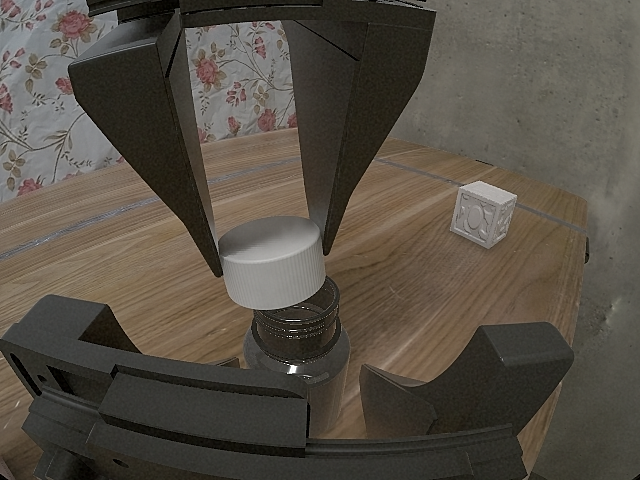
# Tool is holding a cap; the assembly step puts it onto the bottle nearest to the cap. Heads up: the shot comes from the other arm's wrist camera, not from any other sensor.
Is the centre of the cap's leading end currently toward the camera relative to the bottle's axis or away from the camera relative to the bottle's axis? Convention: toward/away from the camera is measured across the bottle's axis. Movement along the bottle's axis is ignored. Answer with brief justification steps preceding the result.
Leading end at (276, 279), bottle at (296, 291)
Gap along the axis ≈ 3.7 mm
Pushed straight on, it lands at (276, 287)
Its miss has a component of 4.1 px away from the camera
Scale that way ≈ 1.63 px/mm
Offset = 4.1 / 1.63 = 2.5 mm
=> away
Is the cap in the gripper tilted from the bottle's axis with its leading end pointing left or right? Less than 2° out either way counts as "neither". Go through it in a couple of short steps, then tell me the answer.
Leading end at (276, 279)
10 mm back along its center line: (271, 256)
If it were straight, that would be at (275, 257)
The difference has a component of 3.7 px left
At about 2.78 px/mm, that's 3.7 / 2.78 = 1.3 mm
Its upper end leans asin(1.3 / 10) = 7° that way, so its leading end points right
=> right
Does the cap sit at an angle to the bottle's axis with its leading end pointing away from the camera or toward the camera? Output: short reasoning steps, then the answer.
Leading end at (276, 279)
10 mm back along its center line: (271, 256)
If it were straight, that would be at (275, 257)
The difference has a component of 1.1 px away from the camera
At about 1.49 px/mm, that's 1.1 / 1.49 = 0.7 mm
Its upper end leans asin(0.7 / 10) = 4° that way, so its leading end points toward the camera
=> toward
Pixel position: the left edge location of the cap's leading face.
(228, 285)
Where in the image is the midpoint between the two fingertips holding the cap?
(267, 254)
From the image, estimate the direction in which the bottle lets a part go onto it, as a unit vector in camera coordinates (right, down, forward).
[-0.04, 0.87, 0.49]
